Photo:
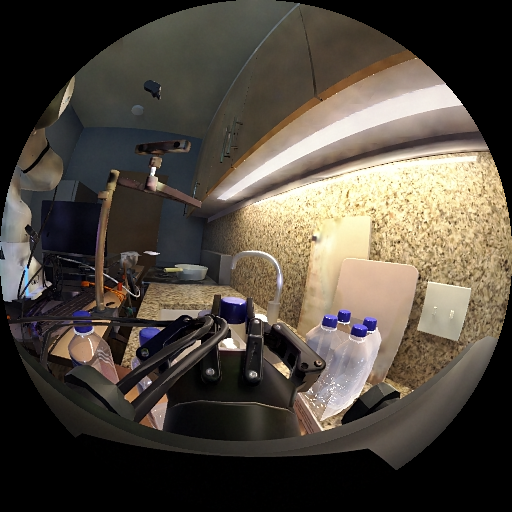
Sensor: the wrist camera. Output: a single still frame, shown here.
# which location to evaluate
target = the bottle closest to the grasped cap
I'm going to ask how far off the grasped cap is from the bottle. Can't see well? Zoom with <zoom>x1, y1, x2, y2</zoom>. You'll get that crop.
<zoom>170, 290, 270, 390</zoom>
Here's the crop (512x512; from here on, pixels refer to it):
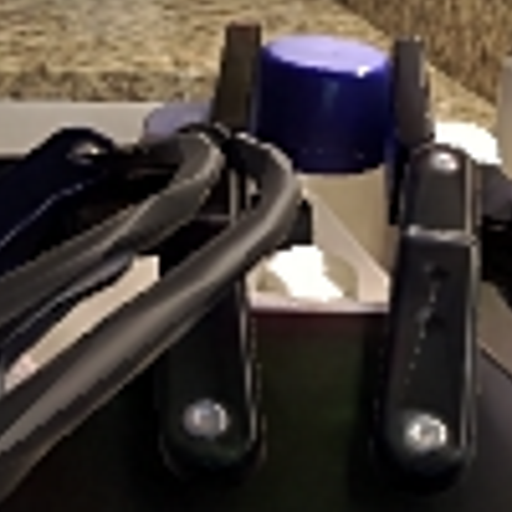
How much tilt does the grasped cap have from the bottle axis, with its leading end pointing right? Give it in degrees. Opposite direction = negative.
0
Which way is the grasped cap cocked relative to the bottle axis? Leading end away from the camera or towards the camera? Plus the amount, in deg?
2 deg towards
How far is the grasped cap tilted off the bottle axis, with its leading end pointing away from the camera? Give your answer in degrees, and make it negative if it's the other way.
-2
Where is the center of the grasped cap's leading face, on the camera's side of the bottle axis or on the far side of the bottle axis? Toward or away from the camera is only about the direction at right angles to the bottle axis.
Camera's side
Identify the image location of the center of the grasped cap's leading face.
(318, 150)
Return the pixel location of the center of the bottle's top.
(308, 272)
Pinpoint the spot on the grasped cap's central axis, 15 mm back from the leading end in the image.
(324, 83)
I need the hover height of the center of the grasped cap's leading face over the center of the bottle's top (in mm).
37.1
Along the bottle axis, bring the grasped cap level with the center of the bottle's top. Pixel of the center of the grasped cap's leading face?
(306, 297)
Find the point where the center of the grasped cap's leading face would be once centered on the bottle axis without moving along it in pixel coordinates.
(320, 130)
